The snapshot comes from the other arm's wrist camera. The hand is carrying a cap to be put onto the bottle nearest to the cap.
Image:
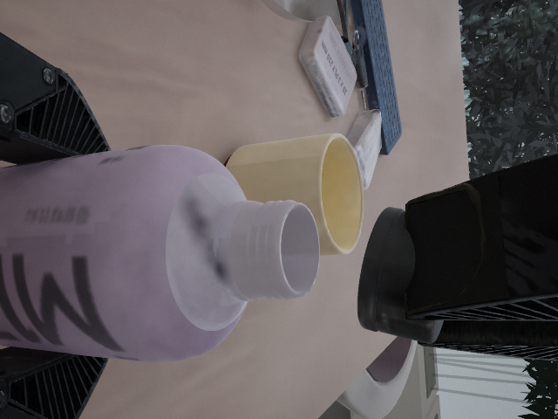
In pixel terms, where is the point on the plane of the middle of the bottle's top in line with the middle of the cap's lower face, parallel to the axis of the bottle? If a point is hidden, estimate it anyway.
[312, 266]
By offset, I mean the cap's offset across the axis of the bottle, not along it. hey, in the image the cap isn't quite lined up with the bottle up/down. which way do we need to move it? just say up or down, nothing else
up
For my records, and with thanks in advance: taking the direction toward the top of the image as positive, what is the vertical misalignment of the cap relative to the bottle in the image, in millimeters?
-4.5 mm
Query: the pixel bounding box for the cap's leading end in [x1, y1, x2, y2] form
[356, 206, 394, 327]
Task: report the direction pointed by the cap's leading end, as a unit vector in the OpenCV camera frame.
[-0.89, -0.18, 0.42]
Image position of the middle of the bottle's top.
[301, 249]
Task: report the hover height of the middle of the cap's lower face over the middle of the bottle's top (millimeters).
17.4
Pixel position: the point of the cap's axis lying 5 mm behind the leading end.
[396, 271]
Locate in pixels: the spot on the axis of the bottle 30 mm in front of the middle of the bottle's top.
[420, 248]
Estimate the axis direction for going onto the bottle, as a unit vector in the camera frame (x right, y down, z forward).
[-0.88, 0.05, 0.47]
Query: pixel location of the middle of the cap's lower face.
[376, 267]
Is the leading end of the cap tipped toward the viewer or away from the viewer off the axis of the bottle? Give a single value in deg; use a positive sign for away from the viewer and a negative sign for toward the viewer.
-4
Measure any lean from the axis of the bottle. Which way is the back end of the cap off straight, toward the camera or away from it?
Away from the camera, by 4°.
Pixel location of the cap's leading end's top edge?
[388, 206]
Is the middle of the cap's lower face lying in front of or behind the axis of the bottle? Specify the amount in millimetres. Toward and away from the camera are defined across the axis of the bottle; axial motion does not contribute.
7.1 mm behind
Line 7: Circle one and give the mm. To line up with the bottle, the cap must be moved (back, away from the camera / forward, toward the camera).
Forward, toward the camera, 7.1 mm
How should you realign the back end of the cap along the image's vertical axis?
Tilt it up
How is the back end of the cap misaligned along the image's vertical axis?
Tilted down
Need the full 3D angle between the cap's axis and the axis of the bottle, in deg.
13
